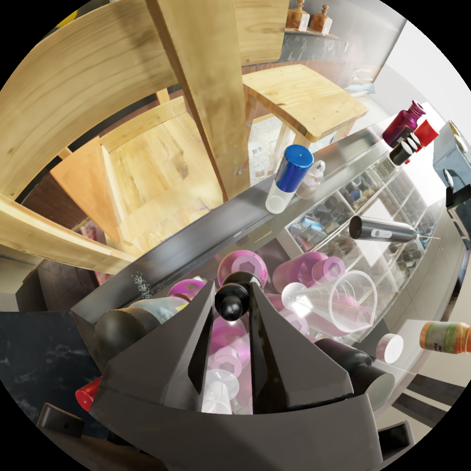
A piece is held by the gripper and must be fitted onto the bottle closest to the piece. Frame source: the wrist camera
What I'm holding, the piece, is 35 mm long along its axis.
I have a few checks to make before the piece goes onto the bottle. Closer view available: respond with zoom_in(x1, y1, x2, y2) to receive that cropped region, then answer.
zoom_in(180, 250, 280, 350)
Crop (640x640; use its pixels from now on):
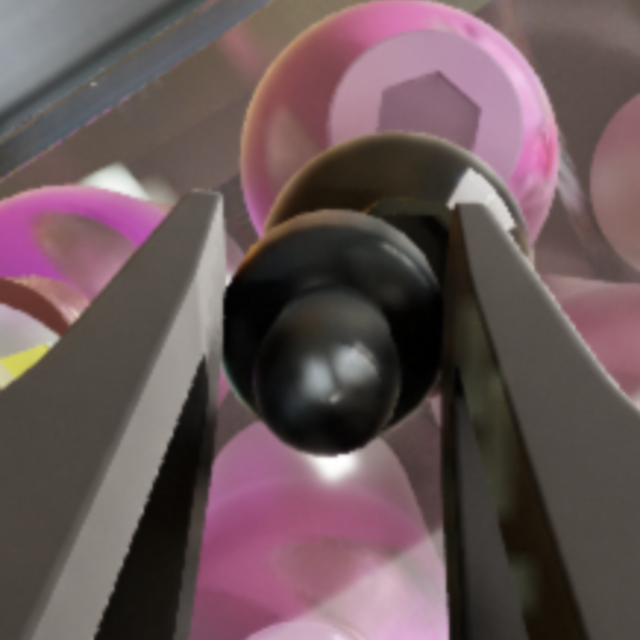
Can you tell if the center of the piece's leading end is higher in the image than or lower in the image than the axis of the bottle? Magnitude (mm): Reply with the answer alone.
lower, 4 mm
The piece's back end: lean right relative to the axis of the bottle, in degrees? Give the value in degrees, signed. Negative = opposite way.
-2
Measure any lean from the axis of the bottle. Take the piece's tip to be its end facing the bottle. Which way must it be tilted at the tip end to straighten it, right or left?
left
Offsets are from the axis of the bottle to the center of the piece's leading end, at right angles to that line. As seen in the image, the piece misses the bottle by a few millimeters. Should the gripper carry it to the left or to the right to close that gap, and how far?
To the right, 8 mm
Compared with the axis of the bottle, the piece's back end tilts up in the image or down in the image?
down
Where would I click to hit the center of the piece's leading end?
(335, 312)
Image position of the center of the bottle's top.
(409, 274)
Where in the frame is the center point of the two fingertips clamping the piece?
(335, 247)
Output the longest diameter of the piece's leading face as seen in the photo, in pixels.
213 px
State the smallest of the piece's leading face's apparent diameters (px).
204 px
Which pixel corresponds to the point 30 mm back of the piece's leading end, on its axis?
(325, 387)
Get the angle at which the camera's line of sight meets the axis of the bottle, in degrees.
4°
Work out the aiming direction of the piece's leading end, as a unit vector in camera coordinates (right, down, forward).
[0.01, 0.13, 0.99]
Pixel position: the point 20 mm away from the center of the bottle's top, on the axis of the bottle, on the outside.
(424, 280)
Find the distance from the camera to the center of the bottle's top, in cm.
13.1 cm
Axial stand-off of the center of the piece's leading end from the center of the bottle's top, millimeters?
Unclear from nearly end-on: roughly 1 to 15 mm. A side view would help.
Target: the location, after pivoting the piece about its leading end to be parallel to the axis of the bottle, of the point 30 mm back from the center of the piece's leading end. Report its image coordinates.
(336, 336)
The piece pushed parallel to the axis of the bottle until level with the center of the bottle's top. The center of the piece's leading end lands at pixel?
(334, 310)
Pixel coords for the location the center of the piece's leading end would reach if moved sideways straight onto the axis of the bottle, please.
(412, 275)
